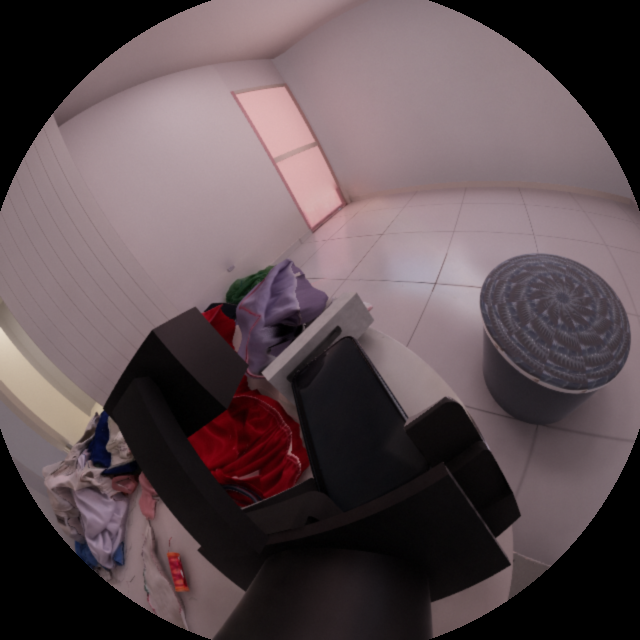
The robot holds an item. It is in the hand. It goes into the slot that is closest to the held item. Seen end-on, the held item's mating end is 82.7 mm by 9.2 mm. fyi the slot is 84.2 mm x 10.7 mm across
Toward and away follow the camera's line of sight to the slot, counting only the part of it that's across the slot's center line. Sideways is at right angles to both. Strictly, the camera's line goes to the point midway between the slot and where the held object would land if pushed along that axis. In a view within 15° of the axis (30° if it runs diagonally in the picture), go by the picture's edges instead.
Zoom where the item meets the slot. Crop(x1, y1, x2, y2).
crop(240, 230, 530, 520)
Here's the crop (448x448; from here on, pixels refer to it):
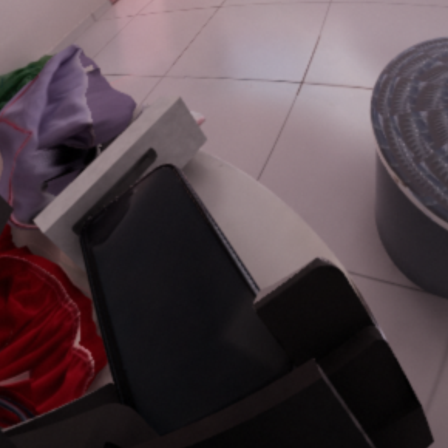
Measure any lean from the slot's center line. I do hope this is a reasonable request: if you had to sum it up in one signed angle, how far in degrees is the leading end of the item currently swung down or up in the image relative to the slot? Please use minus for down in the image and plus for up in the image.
+25.6°
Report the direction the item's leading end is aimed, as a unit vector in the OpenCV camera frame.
[-0.24, -0.47, 0.85]
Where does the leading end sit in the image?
(124, 195)
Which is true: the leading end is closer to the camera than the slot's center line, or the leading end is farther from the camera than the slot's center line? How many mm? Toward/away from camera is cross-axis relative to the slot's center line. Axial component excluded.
0.5 mm closer
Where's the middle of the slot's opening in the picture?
(116, 191)
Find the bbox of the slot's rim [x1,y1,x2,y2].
[70, 146, 159, 238]
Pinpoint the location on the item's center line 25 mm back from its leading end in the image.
(134, 219)
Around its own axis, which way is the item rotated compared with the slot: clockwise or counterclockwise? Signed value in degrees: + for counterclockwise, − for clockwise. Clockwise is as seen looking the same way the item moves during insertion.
5.9
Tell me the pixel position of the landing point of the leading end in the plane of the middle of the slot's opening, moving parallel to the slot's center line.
(115, 191)
